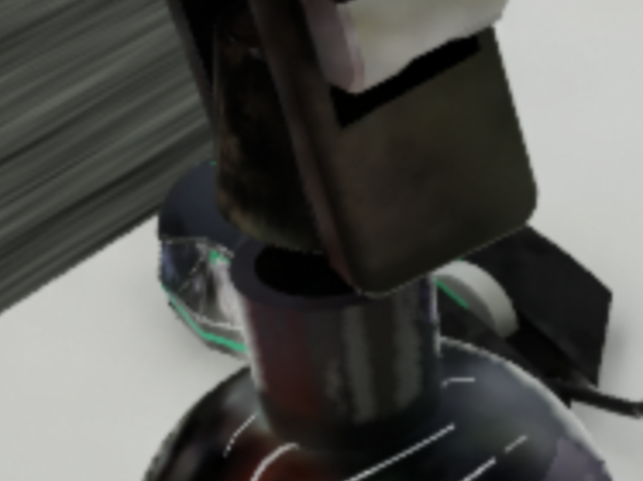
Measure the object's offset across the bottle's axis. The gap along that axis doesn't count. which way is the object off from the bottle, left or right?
right
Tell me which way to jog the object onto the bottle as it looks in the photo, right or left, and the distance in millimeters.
Left, 1.9 millimeters
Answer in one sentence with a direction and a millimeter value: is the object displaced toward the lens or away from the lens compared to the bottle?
It is displaced 1.8 mm away from the lens.
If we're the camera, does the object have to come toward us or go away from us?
toward us
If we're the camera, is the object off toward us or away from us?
away from us
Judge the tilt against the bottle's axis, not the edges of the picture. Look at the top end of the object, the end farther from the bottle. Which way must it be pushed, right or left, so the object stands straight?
Left
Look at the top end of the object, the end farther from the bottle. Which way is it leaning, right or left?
Right
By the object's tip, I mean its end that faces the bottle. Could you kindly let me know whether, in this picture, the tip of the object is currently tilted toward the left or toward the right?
The tip is tilted toward the left.
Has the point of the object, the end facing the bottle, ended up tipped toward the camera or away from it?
Toward the camera
